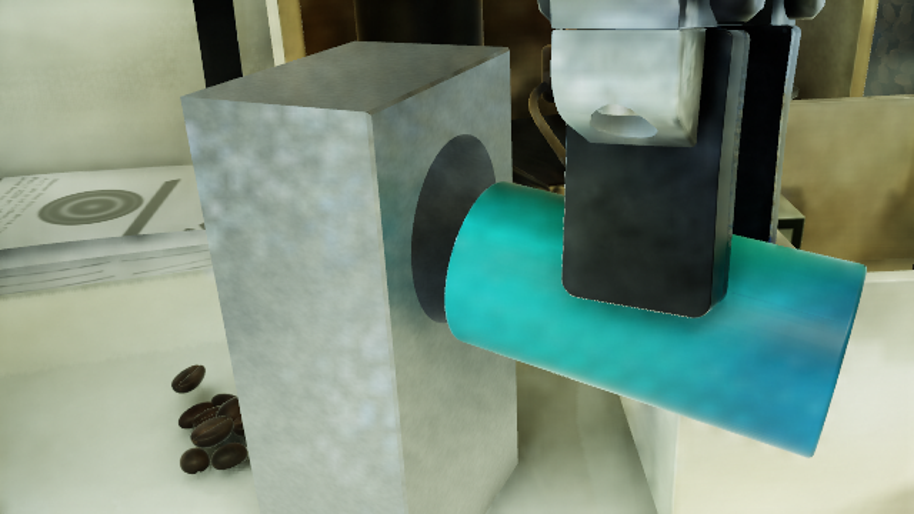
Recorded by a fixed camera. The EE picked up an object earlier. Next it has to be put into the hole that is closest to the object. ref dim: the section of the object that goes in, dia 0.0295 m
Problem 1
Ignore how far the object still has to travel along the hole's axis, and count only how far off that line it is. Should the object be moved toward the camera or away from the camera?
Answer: away from the camera
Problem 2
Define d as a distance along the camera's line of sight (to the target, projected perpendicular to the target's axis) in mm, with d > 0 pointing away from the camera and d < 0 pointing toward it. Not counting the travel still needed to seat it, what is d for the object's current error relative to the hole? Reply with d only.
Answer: -3
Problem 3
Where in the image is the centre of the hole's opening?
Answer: (458, 229)
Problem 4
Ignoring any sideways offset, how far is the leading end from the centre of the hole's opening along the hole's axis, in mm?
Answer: 8 mm
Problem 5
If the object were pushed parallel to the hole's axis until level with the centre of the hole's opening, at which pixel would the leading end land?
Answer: (446, 255)
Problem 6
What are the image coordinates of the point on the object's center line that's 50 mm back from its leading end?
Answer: (777, 345)
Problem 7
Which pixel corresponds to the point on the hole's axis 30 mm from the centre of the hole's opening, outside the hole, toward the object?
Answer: (616, 253)
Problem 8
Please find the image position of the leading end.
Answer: (484, 261)
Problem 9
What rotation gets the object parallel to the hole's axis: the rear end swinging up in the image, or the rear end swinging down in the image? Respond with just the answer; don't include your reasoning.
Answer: up
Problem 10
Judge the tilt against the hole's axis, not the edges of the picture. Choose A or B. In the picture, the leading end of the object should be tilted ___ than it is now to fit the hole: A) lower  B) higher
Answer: A
